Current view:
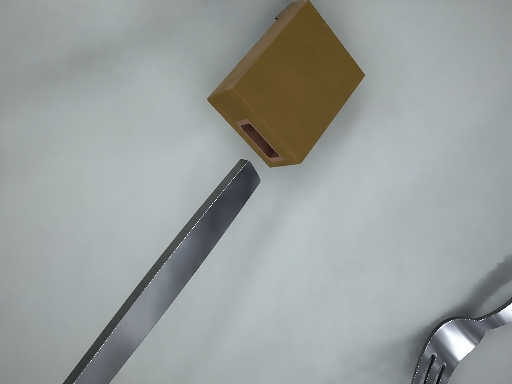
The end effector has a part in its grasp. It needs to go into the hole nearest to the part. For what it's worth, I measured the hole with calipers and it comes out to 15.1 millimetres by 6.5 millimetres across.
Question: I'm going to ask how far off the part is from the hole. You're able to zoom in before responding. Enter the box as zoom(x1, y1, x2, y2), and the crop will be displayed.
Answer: zoom(120, 80, 350, 310)
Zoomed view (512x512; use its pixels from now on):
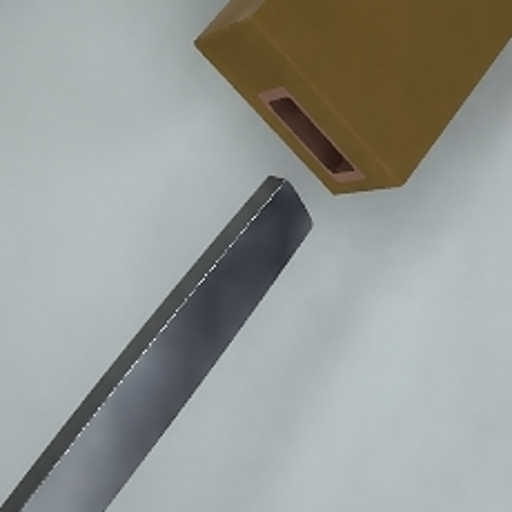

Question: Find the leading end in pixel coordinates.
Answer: [293, 198]

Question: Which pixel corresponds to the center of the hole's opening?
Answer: [311, 136]

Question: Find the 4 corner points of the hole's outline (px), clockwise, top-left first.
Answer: [266, 102], [288, 96], [356, 170], [332, 174]

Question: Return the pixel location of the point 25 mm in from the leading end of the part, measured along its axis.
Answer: [183, 340]

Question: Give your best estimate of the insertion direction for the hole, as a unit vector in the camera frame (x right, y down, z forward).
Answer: [0.56, -0.75, 0.36]

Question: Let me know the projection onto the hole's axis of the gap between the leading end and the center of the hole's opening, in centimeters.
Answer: 1.20

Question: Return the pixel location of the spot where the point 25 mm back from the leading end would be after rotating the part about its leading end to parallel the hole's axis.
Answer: [183, 340]

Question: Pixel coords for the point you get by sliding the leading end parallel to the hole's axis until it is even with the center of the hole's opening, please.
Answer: [341, 136]

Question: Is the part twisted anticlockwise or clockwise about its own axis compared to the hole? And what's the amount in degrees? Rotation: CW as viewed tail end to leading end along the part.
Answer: 23.6° clockwise

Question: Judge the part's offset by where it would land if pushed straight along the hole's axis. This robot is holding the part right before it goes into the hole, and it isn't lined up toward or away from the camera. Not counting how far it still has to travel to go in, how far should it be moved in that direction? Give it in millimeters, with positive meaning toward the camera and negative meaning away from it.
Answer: -6.0 mm

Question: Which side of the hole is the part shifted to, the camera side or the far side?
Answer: The camera side, 6.0 mm.

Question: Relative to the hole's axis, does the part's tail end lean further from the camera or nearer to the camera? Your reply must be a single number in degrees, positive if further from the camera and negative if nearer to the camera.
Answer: -0.5

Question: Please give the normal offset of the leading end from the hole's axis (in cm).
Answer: 0.69
